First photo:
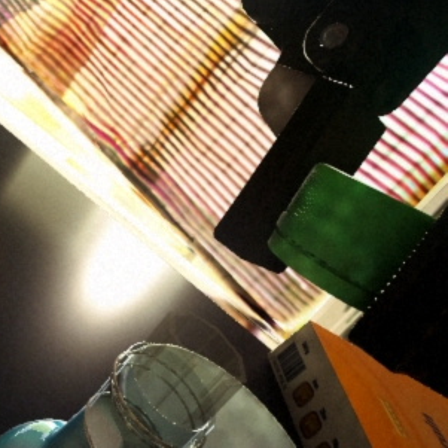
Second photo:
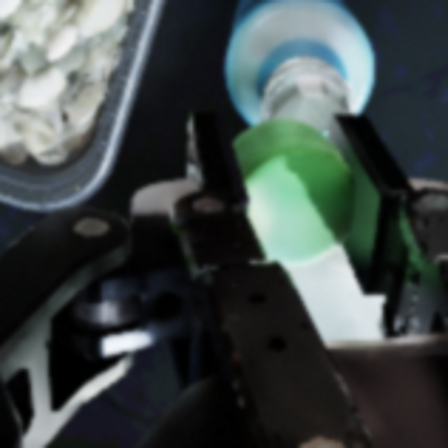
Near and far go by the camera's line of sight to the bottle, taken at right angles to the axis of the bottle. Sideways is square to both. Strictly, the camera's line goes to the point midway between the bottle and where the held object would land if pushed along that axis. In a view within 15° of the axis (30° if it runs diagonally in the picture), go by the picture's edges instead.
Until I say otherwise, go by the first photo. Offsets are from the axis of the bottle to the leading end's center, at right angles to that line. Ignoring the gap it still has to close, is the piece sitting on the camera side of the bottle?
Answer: Yes
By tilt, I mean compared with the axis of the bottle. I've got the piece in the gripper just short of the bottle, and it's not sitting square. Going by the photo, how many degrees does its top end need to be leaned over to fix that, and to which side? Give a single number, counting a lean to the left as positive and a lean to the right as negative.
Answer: -8.5°
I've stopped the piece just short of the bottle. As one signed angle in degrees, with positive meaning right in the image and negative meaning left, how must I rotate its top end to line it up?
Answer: 8.5°
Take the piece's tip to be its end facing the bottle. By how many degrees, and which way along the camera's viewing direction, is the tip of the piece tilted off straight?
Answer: 3.9° toward the camera
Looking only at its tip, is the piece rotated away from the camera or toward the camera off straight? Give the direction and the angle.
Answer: Toward the camera, 3.9°
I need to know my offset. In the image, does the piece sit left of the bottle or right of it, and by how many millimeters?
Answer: Right of it, 8 mm
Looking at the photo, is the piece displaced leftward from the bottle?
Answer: No
